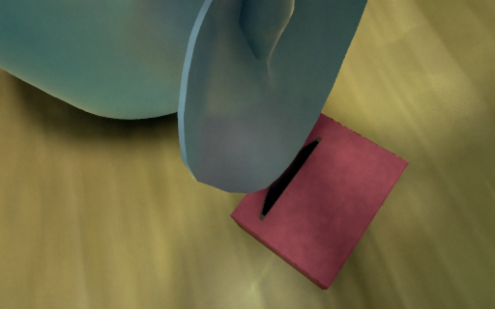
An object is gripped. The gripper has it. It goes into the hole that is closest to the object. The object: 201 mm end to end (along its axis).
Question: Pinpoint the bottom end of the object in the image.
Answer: (289, 162)
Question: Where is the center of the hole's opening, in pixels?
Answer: (286, 174)
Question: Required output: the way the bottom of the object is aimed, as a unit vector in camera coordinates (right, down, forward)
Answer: [0.18, 0.42, 0.89]
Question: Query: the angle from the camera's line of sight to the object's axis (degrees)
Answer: 24°
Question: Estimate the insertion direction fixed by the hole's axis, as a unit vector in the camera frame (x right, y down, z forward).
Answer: [0.13, 0.37, 0.92]
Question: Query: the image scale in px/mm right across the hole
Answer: 2.3
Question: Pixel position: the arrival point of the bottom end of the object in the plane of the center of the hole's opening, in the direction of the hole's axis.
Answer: (289, 170)
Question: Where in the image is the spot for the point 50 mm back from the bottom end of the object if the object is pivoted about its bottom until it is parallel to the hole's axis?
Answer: (287, 98)
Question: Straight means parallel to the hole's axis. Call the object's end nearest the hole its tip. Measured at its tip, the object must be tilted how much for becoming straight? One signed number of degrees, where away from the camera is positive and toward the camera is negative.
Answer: +4°
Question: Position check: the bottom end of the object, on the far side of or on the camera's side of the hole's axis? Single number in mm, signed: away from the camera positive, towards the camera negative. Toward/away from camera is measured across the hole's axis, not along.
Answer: 1.6
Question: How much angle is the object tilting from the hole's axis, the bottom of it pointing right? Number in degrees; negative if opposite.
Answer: 3
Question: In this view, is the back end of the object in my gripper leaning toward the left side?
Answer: Yes
